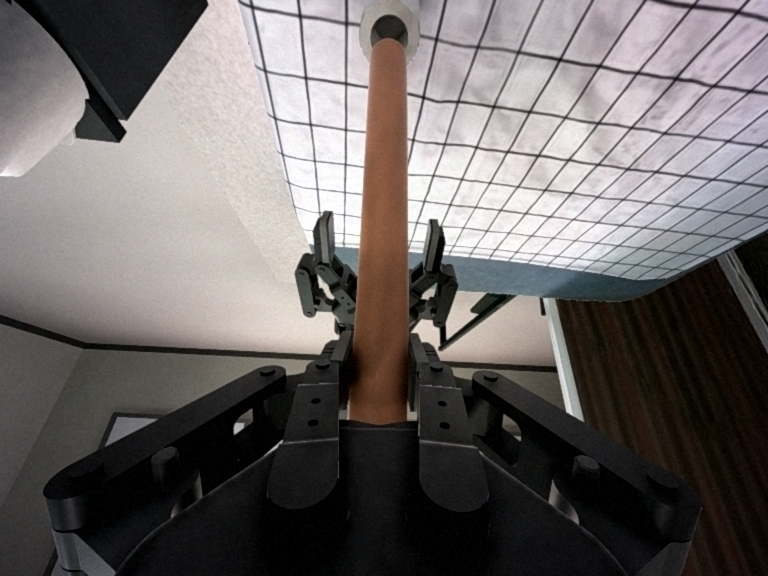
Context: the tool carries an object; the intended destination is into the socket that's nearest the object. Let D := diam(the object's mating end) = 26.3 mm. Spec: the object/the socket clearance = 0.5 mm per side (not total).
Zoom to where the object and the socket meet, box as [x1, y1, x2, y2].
[290, 0, 510, 220]
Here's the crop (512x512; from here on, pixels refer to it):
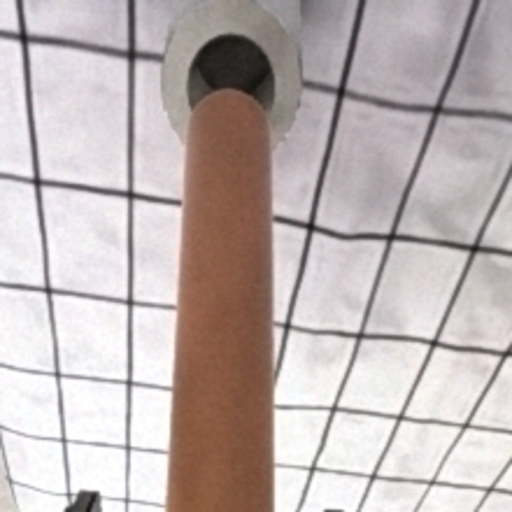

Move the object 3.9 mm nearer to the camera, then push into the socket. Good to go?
Not yet. Tilt the object's back end 8° nearer to the camera, pivoting on its leading end. Then make that move, and slide it straight in.

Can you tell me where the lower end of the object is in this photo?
(228, 135)

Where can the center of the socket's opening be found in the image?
(231, 90)

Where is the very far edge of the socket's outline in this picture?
(227, 141)

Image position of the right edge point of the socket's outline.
(275, 95)

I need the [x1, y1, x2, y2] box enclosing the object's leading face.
[186, 86, 271, 178]

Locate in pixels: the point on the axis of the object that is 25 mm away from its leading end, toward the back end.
(226, 194)

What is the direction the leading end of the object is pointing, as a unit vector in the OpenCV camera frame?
[0.03, -0.94, 0.33]

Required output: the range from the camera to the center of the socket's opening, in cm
27.4 cm

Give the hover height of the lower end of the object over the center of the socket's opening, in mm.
17.1 mm

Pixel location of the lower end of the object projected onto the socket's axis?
(229, 119)

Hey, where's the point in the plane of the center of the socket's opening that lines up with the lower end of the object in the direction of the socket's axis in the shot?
(230, 106)
